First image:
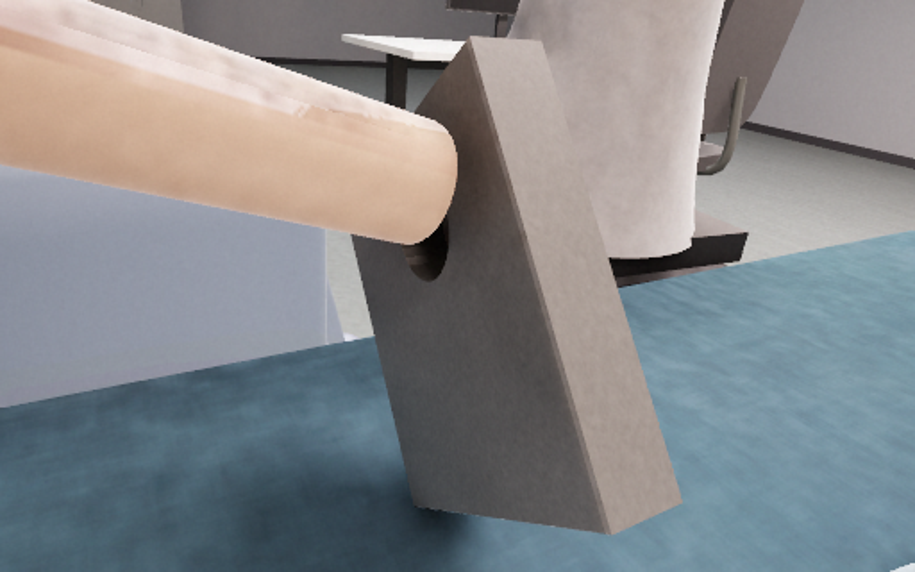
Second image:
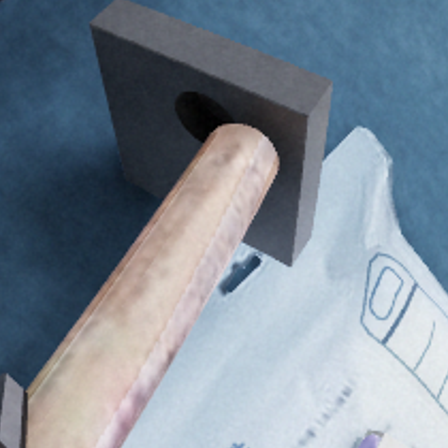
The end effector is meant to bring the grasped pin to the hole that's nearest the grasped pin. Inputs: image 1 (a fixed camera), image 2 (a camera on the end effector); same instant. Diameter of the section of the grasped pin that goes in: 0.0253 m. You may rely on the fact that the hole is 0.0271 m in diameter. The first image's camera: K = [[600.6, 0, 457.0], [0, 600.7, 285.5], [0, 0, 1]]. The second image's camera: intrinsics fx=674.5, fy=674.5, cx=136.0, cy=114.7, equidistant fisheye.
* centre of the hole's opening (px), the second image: [206, 121]
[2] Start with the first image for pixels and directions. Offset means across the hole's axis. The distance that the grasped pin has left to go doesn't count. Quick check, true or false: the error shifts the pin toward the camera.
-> True
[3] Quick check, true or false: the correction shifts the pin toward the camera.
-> False
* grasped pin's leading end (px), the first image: [426, 185]
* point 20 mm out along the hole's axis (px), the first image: [340, 233]
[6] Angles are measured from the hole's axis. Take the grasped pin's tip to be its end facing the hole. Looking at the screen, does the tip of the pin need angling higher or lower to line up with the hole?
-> Higher
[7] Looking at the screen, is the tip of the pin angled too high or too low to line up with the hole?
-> Too low
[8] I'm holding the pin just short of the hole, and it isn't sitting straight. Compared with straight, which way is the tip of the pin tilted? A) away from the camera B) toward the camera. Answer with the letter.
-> A
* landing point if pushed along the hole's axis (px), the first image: [453, 183]
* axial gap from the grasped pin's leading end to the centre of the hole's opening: 6 mm
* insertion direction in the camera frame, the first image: [0.87, -0.14, 0.48]
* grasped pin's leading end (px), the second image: [244, 152]
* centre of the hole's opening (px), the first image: [421, 225]
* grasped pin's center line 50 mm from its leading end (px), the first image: [161, 114]
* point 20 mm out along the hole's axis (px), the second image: [173, 160]
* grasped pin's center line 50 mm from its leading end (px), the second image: [180, 255]
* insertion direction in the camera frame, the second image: [0.60, -0.64, 0.48]
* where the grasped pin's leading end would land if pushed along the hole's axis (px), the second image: [254, 139]
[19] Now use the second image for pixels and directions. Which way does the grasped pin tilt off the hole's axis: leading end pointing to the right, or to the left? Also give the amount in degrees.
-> left, 4°
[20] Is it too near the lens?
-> Yes
